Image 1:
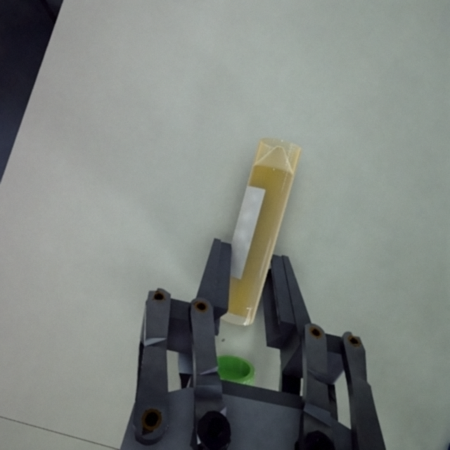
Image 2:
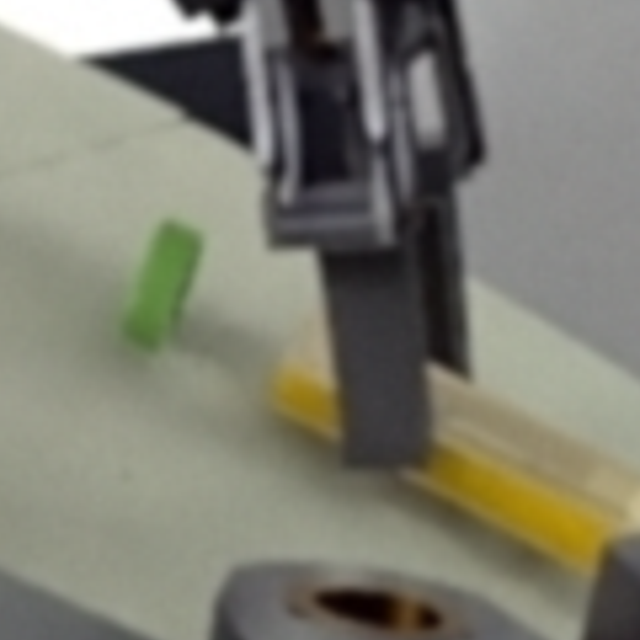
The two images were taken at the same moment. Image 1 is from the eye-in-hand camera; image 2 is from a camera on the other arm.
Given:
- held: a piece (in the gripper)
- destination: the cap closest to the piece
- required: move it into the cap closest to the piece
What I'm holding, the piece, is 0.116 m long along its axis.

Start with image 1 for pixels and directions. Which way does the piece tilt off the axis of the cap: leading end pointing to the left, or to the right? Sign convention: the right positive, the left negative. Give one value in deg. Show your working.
Leading end at (233, 315)
50 mm back along its center line: (253, 244)
If it were straight, that would be at (238, 241)
The difference has a component of 15.1 px to the right
At about 1.52 px/mm, that's 15.1 / 1.52 = 9.9 mm
Its back end leans asin(9.9 / 50) = 11° that way, so its leading end points to the left
Answer: -11
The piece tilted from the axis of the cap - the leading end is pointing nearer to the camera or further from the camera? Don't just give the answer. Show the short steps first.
If it were straight, the piece would be seen about 71° from end-on
It's seen about 68° from end-on
Its back end leans 71 - 68 = 3° nearer to the camera, so its leading end points further from the camera
Answer: further
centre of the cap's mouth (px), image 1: (229, 367)
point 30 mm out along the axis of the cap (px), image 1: (232, 323)
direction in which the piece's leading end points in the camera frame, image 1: [-0.25, 0.96, 0.10]
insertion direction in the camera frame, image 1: [-0.06, 1.00, 0.03]
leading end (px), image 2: (295, 357)
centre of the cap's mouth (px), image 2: (182, 295)
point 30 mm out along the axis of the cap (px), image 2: (282, 343)
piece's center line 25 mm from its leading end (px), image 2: (377, 398)
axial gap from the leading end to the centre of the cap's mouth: 34.7 mm
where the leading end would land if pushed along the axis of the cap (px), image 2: (179, 302)
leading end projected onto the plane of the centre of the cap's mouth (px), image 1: (230, 366)
